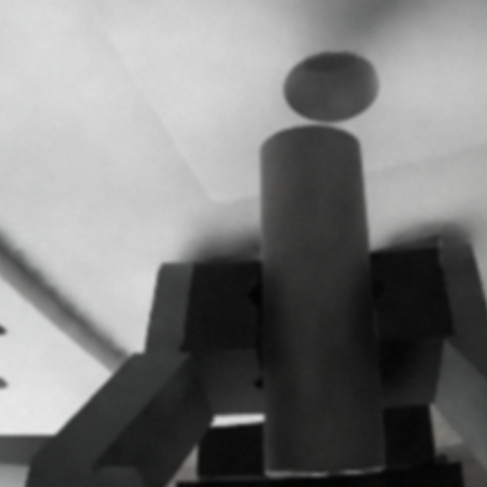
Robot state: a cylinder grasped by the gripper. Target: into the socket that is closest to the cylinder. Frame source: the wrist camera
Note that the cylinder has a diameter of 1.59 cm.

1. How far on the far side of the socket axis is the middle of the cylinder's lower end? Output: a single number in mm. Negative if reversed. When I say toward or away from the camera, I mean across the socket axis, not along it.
-2.3
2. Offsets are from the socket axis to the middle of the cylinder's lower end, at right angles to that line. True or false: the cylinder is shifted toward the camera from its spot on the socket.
True
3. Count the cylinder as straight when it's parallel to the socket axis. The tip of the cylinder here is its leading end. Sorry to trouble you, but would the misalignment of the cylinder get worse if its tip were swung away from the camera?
No
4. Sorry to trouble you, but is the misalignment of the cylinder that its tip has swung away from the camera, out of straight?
No
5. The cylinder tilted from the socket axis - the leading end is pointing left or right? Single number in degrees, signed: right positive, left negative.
1
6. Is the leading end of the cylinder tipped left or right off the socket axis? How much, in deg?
Right, 1°
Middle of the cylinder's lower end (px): [309, 148]
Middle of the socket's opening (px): [332, 88]
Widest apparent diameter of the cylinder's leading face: 101 px
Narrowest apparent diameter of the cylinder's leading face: 47 px
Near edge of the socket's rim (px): [329, 51]
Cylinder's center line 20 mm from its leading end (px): [316, 270]
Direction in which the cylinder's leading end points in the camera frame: [-0.01, -0.83, 0.56]
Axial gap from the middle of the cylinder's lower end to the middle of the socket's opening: 15.4 mm
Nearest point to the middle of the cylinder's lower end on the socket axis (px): [339, 155]
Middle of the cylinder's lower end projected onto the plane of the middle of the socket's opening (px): [305, 81]
